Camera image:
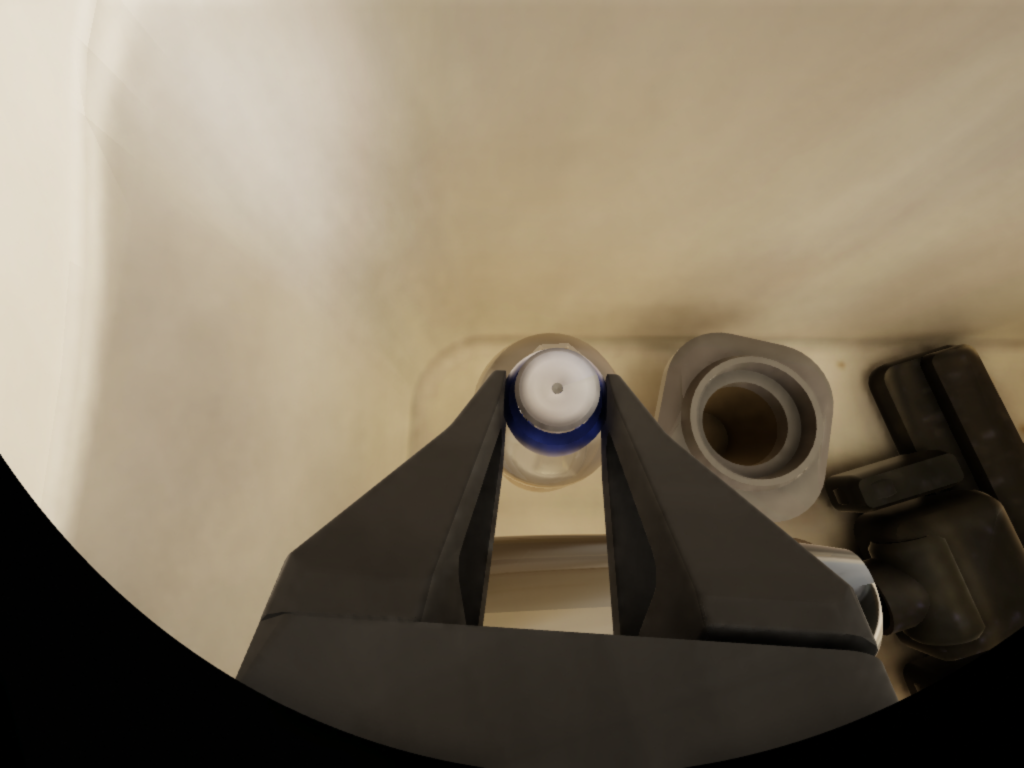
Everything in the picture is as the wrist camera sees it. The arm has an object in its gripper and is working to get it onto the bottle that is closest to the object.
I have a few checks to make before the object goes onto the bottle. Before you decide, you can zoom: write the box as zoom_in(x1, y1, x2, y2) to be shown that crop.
zoom_in(410, 280, 680, 550)
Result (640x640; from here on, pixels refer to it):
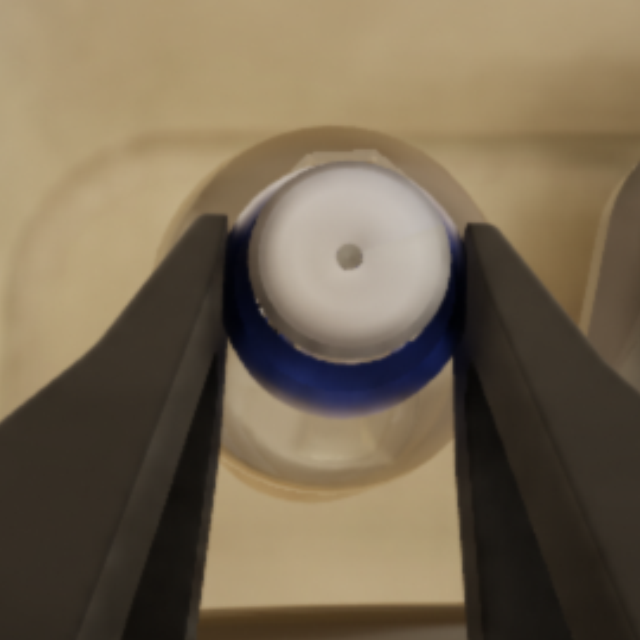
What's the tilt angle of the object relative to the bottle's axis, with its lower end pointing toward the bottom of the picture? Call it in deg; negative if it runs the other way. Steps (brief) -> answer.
Lower end at (340, 302)
30 mm back along its center line: (349, 256)
If it were straight, that would be at (358, 246)
The difference has a component of 9.8 px toward the bottom of the picture
At about 10.85 px/mm, that's 9.8 / 10.85 = 0.9 mm
Its upper end leans asin(0.9 / 30) = 2° that way, so its lower end points toward the top of the picture
Answer: -2
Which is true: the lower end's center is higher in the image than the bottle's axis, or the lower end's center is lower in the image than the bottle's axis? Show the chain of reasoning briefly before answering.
Lower end at (340, 302), bottle at (347, 230)
Gap along the axis ≈ 4.2 mm
Pushed straight on, it lands at (338, 308)
Its miss has a component of 78.0 px toward the bottom of the picture
Scale that way ≈ 8.31 px/mm
Offset = 78.0 / 8.31 = 9.4 mm
Answer: lower
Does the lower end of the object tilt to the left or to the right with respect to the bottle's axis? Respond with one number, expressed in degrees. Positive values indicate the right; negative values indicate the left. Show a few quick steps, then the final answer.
Lower end at (340, 302)
30 mm back along its center line: (349, 256)
If it were straight, that would be at (358, 246)
The difference has a component of 9.0 px to the left
At about 11.11 px/mm, that's 9.0 / 11.11 = 0.8 mm
Its upper end leans asin(0.8 / 30) = 2° that way, so its lower end points to the right
Answer: 2
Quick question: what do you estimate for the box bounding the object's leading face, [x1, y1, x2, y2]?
[226, 190, 456, 418]
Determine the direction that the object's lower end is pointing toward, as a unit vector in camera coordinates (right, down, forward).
[0.05, 0.18, 0.98]
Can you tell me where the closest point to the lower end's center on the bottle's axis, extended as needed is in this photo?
(349, 222)
